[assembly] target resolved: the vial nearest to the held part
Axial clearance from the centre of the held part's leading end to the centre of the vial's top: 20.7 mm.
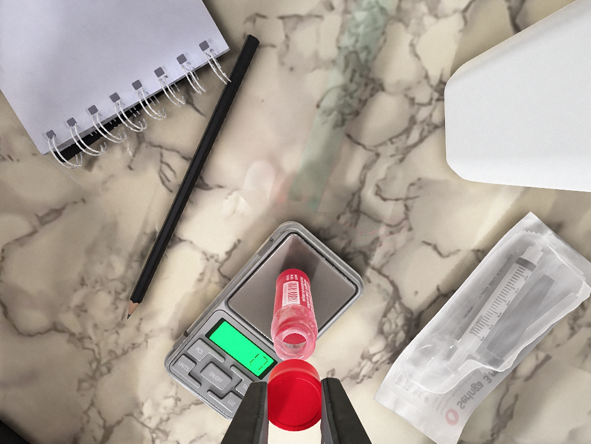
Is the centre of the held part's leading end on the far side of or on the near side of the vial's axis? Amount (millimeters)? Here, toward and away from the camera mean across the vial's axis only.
0.2 mm to the near side
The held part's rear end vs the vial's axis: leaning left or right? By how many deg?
0°
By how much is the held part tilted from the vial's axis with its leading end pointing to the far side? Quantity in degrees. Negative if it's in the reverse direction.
3
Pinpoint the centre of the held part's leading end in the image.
(294, 382)
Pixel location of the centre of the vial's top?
(294, 345)
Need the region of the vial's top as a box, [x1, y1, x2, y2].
[273, 326, 315, 364]
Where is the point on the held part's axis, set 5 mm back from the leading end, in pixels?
(294, 393)
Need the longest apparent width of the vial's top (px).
42
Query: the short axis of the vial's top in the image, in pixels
38
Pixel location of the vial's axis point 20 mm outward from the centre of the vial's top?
(295, 381)
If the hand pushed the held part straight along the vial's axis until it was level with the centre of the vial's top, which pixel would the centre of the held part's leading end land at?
(293, 344)
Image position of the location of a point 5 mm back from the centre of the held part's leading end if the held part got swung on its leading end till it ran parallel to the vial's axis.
(294, 394)
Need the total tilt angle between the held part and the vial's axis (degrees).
3
